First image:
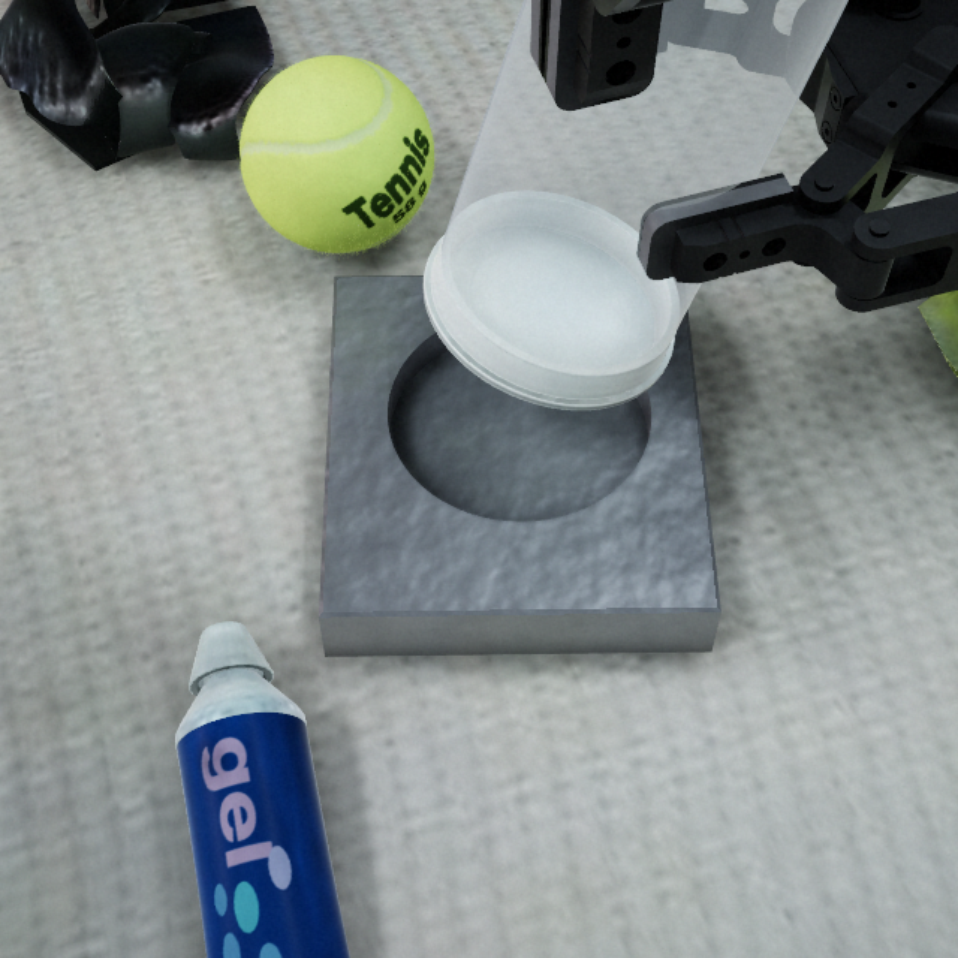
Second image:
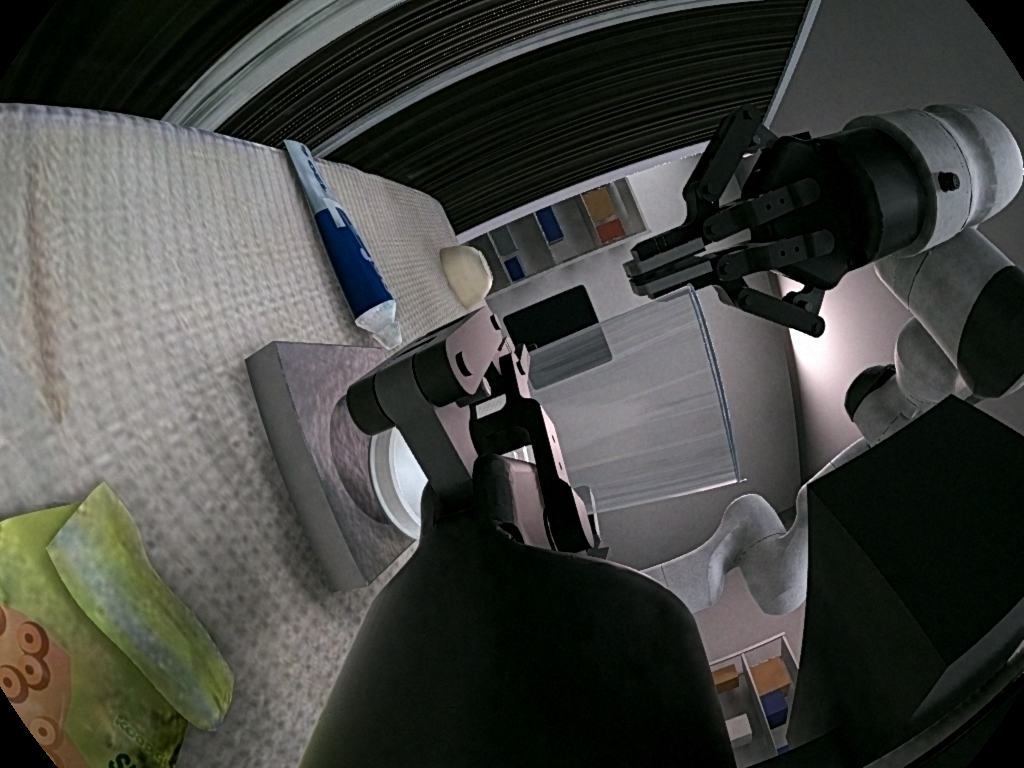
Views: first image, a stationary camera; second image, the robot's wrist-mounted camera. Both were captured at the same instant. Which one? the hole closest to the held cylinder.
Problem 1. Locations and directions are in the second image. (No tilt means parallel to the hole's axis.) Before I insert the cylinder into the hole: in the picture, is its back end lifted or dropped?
Dropped
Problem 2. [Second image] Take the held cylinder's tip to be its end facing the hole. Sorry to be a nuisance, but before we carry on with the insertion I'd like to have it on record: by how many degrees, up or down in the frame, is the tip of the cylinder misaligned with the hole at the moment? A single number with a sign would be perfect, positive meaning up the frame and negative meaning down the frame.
+4°
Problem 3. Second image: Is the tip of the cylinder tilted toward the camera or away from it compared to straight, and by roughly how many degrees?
Away from the camera, 15°
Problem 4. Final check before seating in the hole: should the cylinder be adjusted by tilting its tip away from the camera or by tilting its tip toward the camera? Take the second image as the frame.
It should be adjusted by tilting its tip 15° toward the camera.
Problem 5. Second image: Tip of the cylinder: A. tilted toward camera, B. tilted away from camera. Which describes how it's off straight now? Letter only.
B
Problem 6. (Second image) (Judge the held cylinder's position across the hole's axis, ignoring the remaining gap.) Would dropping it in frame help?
No
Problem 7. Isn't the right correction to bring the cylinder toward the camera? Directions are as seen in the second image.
No
